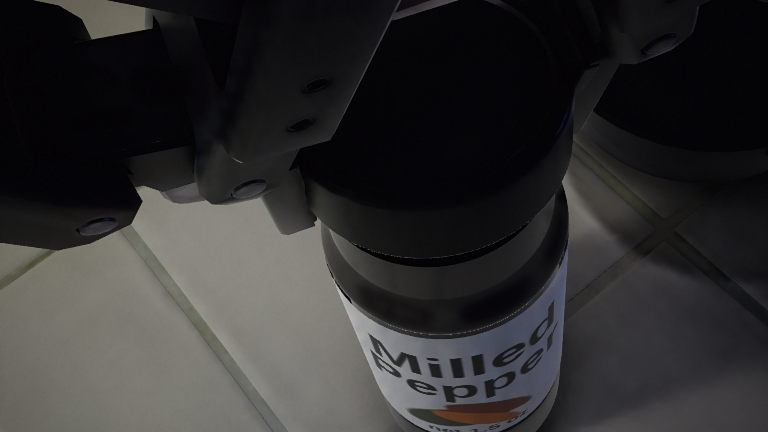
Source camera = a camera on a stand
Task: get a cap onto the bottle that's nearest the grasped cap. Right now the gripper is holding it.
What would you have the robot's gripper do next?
Tilt the cap's top 6° toward the camera, pivoting on its leading end. Move the cap 1 mm toward the camera. Then push it straight on.
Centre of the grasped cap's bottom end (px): [430, 140]
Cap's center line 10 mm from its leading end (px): [424, 98]
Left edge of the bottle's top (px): [311, 178]
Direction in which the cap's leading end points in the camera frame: [0.13, 0.56, 0.82]
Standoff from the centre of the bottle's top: 4 mm
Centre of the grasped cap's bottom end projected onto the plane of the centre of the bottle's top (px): [432, 154]
